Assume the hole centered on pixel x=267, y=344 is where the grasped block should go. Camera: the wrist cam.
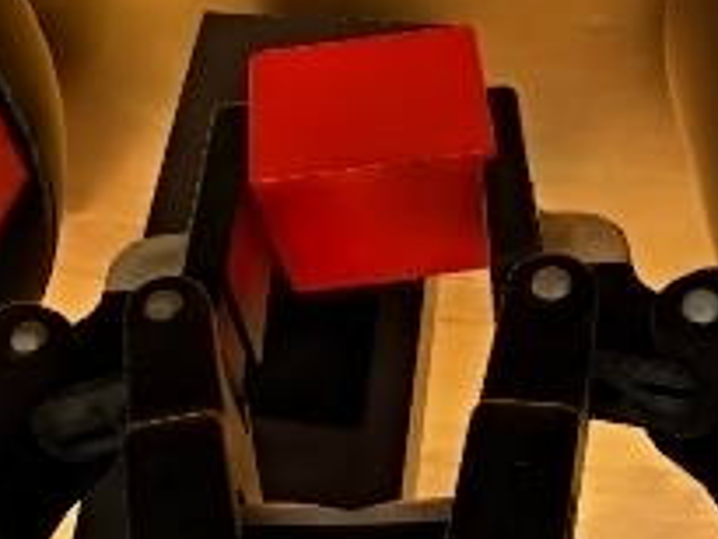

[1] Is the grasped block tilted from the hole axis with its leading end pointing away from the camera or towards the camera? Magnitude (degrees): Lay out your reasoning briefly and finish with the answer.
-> If it were straight, the grasped block would be seen about 27° from end-on
It's seen about 32° from end-on
Its back end leans 32 - 27 = 5° away from the camera, so its leading end points towards the camera
Answer: Towards, 5 degrees
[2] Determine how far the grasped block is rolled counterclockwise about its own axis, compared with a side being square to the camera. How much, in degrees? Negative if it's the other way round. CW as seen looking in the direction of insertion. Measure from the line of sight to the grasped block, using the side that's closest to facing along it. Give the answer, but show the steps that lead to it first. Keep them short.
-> Across its leading end, its midline runs from [291, 233] to [494, 206]
Square to the camera, that would run from [292, 241] to [492, 198]
So it's rolled about 6° clockwise
Answer: -6
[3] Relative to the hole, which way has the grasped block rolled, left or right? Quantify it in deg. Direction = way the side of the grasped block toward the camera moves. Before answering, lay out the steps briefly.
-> Across its leading end, its midline runs from [291, 233] to [494, 206]
Matched to the hole, that would run from [293, 215] to [495, 224]
So it's rolled about 12° right
Answer: Right, 12 degrees
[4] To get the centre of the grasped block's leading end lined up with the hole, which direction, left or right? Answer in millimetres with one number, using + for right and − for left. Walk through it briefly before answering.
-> Leading end at [392, 220], hole at [267, 344]
Gap along the axis ≈ 30.8 mm
Pushed straight in, it lands at [404, 289]
Its miss has a component of 147.4 px right
Scale that way ≈ 5.03 px/mm
Offset = 147.4 / 5.03 = 29.3 mm
Answer: -29.3
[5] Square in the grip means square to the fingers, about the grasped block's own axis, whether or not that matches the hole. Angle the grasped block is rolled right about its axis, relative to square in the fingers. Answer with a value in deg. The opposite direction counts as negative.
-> 4
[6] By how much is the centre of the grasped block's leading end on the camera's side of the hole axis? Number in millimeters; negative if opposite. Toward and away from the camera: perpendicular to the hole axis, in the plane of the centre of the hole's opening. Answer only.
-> -2.6
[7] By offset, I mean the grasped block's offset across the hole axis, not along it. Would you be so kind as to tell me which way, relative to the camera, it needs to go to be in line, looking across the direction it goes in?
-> Toward the camera
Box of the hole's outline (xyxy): [152, 264, 380, 428]
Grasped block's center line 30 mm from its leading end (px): [370, 119]
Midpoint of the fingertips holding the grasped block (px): [375, 132]
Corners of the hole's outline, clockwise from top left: [182, 264], [380, 284], [361, 428], [152, 402]
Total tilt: 5 degrees
